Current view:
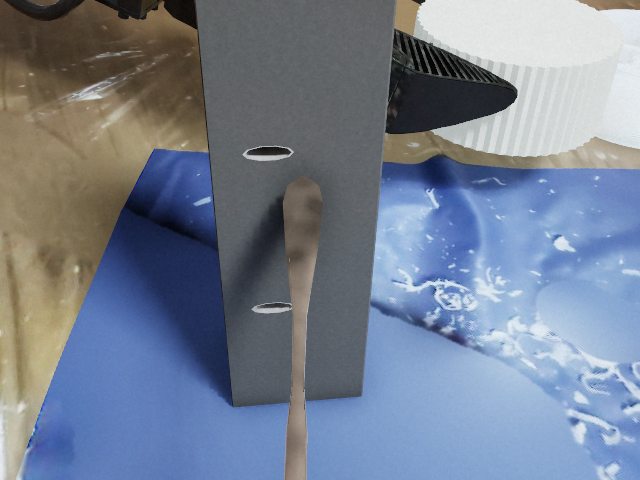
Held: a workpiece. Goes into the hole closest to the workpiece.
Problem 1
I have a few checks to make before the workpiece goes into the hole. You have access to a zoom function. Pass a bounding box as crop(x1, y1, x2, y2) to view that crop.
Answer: crop(210, 120, 420, 330)
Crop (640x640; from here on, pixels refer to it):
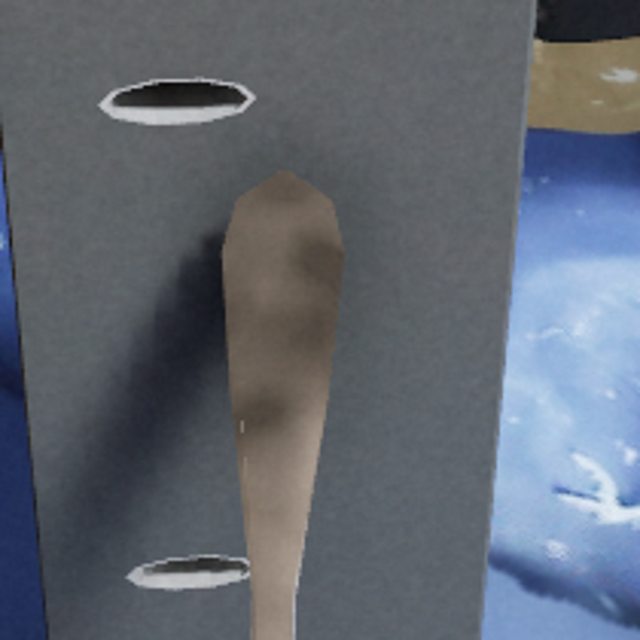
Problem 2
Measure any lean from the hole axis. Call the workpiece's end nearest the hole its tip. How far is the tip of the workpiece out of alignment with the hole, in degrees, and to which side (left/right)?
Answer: 7 degrees, right
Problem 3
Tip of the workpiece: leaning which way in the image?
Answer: Right
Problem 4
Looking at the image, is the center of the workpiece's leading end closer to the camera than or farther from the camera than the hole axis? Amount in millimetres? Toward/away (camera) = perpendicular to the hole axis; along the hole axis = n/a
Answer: Farther, 6.4 mm
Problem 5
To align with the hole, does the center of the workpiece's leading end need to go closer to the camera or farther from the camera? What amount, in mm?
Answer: Closer, 6.4 mm
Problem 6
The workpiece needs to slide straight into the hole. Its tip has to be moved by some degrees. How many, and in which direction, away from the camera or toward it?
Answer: 7 degrees, away from the camera.
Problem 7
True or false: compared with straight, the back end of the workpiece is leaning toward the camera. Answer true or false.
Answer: false
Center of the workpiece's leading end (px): (285, 174)
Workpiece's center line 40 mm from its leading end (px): (276, 568)
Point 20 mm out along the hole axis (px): (195, 251)
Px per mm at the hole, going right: 12.5
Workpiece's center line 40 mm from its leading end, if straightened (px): (346, 514)
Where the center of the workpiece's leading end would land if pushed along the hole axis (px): (281, 153)
